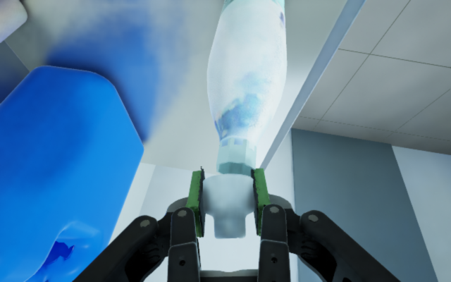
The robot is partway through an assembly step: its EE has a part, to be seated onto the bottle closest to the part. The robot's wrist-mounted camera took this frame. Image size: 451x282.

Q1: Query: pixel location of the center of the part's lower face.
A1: (228, 180)
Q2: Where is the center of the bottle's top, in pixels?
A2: (235, 170)
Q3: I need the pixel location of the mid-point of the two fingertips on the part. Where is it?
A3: (228, 179)
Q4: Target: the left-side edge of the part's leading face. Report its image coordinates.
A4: (202, 181)
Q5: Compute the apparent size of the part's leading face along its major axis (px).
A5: 51
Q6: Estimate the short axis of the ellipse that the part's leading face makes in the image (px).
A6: 13
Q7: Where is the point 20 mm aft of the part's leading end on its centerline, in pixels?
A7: (229, 211)
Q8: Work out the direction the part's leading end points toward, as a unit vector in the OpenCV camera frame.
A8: [-0.03, -0.91, 0.42]
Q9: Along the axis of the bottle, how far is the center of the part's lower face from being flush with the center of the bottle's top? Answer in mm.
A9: 9 mm
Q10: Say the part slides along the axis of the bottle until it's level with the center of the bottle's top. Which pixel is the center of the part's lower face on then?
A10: (229, 168)
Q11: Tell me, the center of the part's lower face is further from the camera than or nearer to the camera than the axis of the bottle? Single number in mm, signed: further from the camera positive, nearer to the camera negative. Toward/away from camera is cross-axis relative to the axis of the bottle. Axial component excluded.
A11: -3
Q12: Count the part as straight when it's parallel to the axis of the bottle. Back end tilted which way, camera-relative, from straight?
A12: Away from the camera.
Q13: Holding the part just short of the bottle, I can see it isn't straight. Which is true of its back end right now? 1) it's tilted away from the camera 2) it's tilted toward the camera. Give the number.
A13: 1
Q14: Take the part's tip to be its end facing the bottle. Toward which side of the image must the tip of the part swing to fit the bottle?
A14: Right
